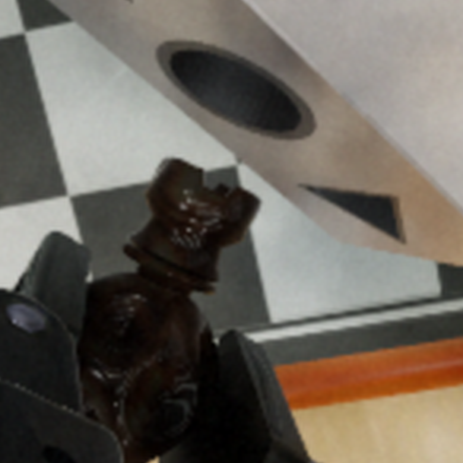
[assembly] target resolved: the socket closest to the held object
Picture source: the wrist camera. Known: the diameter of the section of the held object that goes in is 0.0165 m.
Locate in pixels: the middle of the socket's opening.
(233, 92)

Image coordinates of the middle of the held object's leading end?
(213, 176)

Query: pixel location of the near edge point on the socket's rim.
(246, 66)

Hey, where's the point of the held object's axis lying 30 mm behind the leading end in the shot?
(126, 367)

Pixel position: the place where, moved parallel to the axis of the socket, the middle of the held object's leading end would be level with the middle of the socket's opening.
(249, 106)

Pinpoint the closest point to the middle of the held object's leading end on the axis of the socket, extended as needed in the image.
(196, 162)

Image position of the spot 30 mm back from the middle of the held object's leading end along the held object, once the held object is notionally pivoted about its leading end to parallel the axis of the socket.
(116, 365)

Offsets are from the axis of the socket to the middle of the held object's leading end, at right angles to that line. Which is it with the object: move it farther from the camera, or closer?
Move it closer to the camera, 2.3 mm.

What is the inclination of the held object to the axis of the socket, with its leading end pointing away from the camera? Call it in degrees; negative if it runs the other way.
-11

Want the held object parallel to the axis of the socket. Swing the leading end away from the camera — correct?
yes

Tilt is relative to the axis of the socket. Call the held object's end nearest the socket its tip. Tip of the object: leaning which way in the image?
Left

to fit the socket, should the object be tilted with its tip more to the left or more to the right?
right
